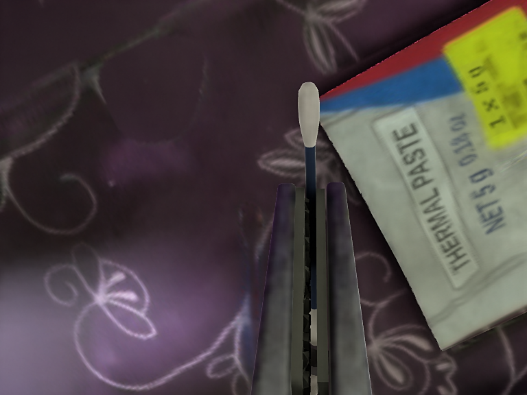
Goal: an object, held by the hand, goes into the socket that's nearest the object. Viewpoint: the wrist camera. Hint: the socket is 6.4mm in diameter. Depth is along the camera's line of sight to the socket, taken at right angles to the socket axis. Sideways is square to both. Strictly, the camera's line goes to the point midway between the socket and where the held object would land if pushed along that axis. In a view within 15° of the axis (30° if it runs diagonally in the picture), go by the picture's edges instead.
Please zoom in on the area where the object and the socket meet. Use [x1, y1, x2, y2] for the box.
[260, 250, 400, 390]
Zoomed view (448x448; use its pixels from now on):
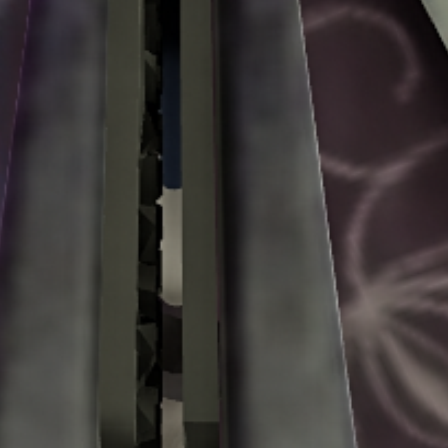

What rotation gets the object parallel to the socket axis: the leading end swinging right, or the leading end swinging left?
Left

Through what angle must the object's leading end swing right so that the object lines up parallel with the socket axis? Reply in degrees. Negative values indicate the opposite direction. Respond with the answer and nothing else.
-20

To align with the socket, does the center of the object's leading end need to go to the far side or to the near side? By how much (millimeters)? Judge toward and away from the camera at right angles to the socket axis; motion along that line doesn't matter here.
3 mm to the near side

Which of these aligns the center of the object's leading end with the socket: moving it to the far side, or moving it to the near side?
Near side
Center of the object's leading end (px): [176, 299]
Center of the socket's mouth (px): [170, 343]
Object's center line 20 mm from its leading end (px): [172, 136]
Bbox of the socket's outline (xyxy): [136, 313, 204, 374]
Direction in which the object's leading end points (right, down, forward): [0.07, 0.80, 0.59]
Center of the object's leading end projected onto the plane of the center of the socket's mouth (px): [170, 310]
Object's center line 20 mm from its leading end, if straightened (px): [264, 146]
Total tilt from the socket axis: 22°
